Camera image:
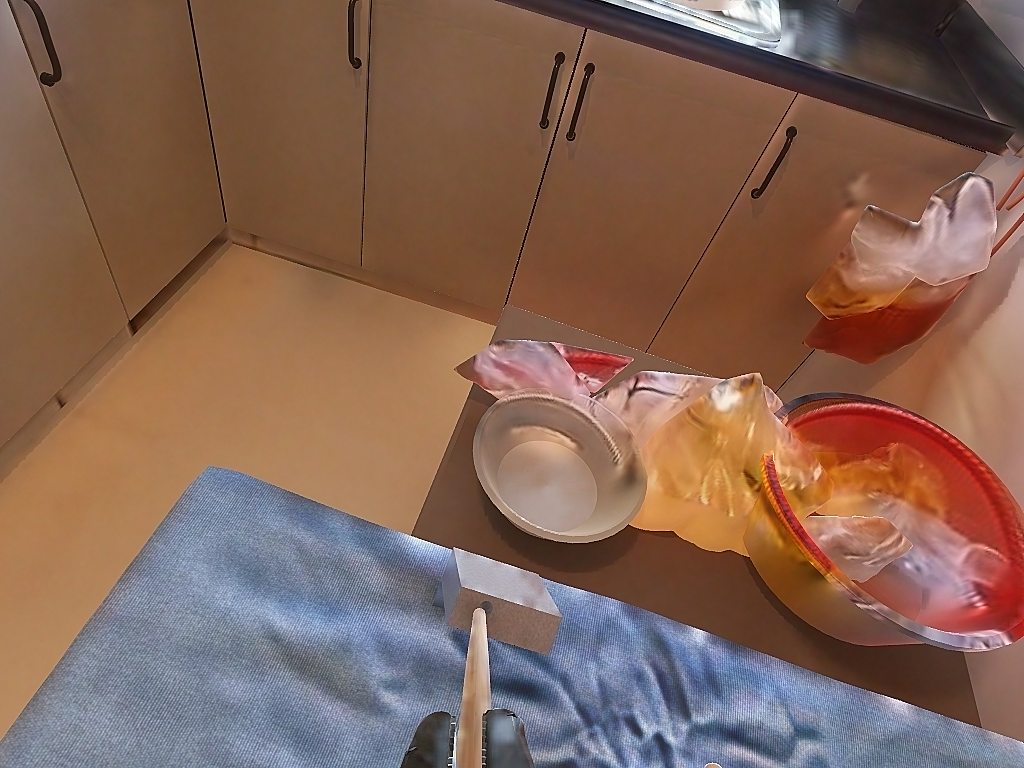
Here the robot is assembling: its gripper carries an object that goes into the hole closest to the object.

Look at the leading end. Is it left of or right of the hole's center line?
left

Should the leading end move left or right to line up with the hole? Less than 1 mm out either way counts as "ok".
right

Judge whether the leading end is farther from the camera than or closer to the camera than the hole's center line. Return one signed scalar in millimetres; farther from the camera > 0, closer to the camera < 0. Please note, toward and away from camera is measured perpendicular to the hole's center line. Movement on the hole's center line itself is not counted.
-1.3

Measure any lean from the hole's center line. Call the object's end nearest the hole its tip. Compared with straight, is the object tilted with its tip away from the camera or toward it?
It's tilted with its tip away from the camera.
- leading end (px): (479, 614)
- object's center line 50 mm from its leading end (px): (478, 633)
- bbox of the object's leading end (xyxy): [473, 607, 485, 620]
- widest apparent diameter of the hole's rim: 14 px
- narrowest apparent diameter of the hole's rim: 13 px
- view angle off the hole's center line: 23.6°
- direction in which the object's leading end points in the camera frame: [-0.05, 0.22, 0.98]
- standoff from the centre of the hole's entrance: 7.0 mm
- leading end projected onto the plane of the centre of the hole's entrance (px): (477, 607)
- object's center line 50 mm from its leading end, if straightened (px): (492, 666)
